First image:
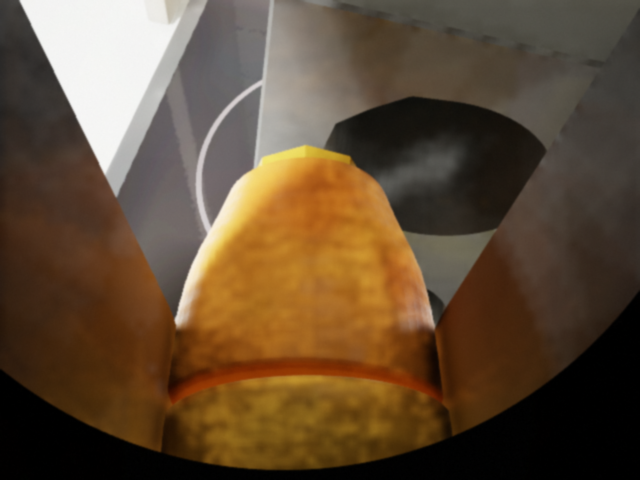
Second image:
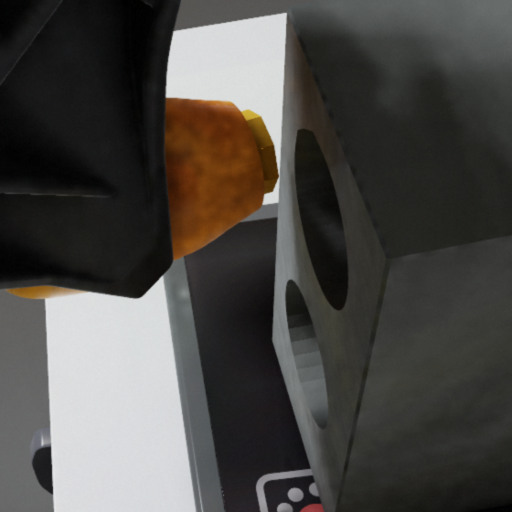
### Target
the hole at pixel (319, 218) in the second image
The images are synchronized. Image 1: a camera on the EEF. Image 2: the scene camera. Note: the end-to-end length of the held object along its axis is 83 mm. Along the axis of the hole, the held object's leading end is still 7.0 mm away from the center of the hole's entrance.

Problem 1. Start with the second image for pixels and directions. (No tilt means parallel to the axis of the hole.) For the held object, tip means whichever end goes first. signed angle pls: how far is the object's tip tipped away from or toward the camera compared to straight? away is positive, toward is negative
+8°

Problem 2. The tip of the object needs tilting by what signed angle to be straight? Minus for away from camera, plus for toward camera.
+8°

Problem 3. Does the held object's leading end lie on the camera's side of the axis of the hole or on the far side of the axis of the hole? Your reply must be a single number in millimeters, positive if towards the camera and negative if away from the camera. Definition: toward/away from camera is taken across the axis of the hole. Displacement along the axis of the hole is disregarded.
-12

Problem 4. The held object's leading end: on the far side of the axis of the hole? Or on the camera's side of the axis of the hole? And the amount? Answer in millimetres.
Far side, 12 mm
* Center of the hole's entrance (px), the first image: (432, 175)
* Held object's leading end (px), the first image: (307, 182)
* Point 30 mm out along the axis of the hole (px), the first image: (415, 341)
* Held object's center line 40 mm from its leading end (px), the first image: (302, 428)
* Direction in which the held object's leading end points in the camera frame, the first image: [0.01, -0.85, 0.53]
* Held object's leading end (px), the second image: (261, 150)
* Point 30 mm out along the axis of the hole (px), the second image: (176, 246)
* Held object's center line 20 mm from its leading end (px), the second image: (174, 174)
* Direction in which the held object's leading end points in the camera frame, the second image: [0.96, -0.27, 0.09]
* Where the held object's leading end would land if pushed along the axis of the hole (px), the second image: (293, 143)
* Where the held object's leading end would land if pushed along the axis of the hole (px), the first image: (314, 147)

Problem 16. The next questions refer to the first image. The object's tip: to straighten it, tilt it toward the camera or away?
Toward, by 3°.

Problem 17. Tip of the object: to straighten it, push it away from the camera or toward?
Toward

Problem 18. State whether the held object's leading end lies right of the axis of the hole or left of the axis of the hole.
Left

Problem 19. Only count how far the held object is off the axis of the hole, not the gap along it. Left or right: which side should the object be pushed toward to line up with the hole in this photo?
right
